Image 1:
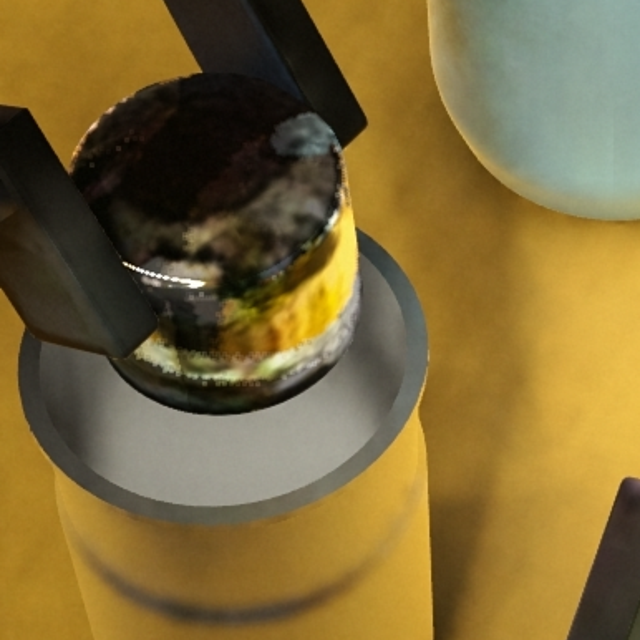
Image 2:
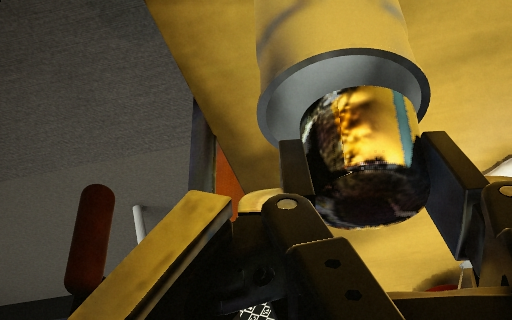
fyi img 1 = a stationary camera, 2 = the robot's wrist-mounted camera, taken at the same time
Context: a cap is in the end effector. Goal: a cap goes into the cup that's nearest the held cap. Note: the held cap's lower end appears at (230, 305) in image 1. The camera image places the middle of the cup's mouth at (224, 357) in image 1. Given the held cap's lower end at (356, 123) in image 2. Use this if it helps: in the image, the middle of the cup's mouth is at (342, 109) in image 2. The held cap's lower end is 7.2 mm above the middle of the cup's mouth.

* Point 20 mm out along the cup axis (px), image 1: (210, 270)
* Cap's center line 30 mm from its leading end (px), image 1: (200, 176)
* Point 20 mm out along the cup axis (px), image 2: (351, 157)
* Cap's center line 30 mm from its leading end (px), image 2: (367, 201)
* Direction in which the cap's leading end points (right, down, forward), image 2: [0.00, -0.81, 0.58]
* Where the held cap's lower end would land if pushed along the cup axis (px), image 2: (353, 106)
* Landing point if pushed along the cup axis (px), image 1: (235, 336)

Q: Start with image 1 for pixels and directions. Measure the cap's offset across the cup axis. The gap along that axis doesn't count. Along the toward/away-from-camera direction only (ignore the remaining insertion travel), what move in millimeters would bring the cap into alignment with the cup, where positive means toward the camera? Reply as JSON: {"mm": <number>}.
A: {"mm": 3.3}

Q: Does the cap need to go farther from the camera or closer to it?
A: Closer to the camera, by 3.3 mm.

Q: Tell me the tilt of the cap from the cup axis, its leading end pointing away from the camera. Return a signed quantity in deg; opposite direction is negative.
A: 2

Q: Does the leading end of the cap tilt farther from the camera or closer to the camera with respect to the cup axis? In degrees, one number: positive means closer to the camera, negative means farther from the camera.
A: -2

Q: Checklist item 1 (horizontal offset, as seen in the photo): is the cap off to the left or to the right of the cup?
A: Right

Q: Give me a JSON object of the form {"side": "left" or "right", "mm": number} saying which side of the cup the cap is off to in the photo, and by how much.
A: {"side": "right", "mm": 2.0}

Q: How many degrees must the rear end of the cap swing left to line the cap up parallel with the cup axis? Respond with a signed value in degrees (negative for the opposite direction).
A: -2

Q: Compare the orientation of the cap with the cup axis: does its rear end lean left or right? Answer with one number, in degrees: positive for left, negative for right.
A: 2

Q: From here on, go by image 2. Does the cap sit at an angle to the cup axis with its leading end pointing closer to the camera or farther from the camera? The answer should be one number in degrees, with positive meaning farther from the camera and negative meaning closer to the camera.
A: 1

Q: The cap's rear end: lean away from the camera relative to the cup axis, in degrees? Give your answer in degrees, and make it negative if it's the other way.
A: -1

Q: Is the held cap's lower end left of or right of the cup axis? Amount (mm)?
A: Right, 3.8 mm

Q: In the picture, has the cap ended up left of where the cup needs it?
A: No
